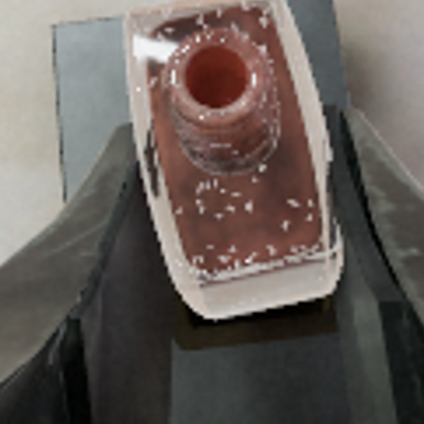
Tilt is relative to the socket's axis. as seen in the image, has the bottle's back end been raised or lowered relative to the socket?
it's been raised.

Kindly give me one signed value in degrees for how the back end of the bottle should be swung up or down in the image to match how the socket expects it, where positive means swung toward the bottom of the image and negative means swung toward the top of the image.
+3°

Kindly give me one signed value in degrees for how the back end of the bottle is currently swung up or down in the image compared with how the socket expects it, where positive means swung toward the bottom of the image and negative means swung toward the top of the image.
-3°

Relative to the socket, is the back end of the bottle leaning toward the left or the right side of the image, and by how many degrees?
Toward the left side, 3 degrees

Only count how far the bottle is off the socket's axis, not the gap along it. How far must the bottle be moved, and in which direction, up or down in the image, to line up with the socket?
1.9 mm up

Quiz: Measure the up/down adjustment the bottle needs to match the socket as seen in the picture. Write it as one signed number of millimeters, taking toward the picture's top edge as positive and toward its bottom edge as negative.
+1.9 mm

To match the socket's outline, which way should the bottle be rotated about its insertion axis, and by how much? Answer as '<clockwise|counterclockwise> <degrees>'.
clockwise 5

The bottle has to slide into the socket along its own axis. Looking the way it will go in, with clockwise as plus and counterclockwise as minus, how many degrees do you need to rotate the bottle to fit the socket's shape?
+5°

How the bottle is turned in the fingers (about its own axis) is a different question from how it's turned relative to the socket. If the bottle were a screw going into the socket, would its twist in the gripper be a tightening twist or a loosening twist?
It would be a loosening twist of 8 degrees.

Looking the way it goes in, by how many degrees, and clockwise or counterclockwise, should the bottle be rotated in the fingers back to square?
It should be rotated 8° clockwise back to square.

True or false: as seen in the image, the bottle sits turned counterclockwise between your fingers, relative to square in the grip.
True
